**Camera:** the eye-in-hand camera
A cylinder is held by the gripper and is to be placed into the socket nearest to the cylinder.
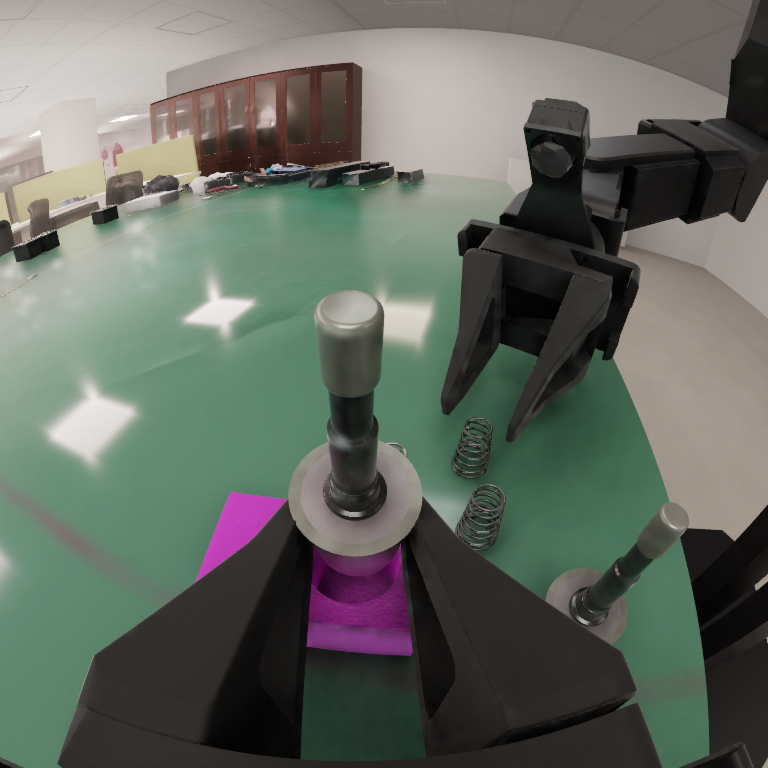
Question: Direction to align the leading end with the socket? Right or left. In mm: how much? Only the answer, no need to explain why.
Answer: Left, 2 mm
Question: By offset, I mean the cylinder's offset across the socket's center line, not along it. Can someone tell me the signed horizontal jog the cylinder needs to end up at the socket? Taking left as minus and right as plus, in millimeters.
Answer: -2 mm
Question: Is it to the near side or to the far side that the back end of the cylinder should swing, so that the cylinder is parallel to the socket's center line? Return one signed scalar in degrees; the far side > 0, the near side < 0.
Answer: 12
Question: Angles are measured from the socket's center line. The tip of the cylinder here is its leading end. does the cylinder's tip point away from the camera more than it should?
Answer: yes
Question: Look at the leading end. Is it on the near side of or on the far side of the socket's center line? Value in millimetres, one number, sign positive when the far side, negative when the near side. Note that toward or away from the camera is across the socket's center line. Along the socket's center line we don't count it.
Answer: 2
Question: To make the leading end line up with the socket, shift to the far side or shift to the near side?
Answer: Near side
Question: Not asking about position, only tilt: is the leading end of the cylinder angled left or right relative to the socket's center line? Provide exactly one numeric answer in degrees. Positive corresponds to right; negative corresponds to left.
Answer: 0
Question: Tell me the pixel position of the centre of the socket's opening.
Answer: [352, 561]
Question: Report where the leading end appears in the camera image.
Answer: [357, 538]
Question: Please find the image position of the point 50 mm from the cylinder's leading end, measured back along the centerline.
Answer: [353, 452]
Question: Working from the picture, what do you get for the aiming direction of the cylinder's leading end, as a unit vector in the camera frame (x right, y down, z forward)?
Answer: [-0.04, 0.67, 0.74]
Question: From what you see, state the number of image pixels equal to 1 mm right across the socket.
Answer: 3.1
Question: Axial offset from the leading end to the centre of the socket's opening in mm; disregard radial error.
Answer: 11 mm
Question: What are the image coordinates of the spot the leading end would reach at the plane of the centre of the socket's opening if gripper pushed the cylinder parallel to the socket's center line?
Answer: [358, 554]
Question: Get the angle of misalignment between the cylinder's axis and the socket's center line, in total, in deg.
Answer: 12°
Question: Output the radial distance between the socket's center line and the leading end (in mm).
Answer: 3 mm
